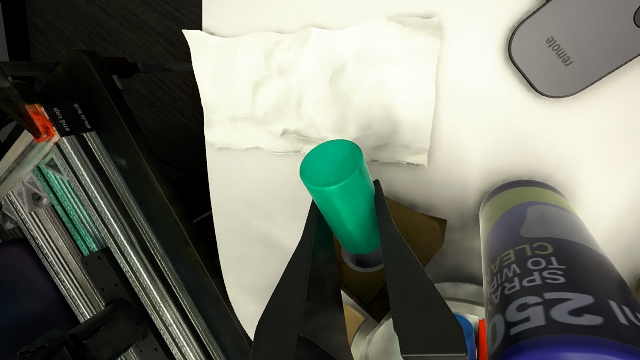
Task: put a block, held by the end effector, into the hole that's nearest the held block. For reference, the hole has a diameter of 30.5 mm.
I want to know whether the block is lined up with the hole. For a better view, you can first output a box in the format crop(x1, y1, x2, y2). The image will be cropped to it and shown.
crop(240, 130, 440, 330)
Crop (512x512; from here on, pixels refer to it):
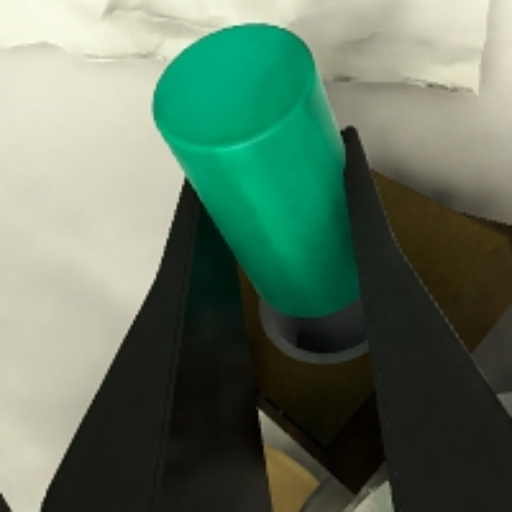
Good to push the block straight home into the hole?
Not yet. Tilt the block's tail end 5 deg further from the camera, pivoting on its leading end. Move the block 1 mm to the left. Then slide it straight in.
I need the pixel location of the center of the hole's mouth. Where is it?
[329, 294]
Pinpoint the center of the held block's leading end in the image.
[313, 258]
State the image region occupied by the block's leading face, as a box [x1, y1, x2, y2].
[251, 204, 379, 319]
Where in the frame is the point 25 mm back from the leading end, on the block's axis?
[283, 196]
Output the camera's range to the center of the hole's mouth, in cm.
19.3 cm
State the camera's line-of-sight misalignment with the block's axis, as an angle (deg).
33
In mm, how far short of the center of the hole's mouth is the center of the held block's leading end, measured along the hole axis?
15 mm
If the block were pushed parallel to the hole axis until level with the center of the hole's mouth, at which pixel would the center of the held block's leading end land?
[331, 293]
